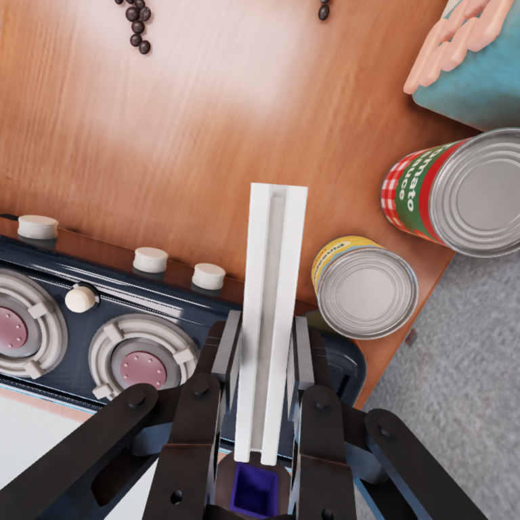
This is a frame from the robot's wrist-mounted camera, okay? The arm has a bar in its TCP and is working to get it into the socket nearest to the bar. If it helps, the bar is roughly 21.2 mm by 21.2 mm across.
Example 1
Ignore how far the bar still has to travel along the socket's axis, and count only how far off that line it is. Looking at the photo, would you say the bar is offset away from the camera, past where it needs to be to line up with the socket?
No

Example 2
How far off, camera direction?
3.7 mm too close to the camera.

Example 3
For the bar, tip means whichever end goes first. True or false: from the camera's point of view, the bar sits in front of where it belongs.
True

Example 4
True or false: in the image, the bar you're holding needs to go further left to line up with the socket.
False

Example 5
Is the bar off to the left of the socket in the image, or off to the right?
It's off to the left.

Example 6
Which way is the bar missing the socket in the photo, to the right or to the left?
It's missing it to the left.

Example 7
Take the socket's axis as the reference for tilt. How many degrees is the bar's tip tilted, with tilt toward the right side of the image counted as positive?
11°

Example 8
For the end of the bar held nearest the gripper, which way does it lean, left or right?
left
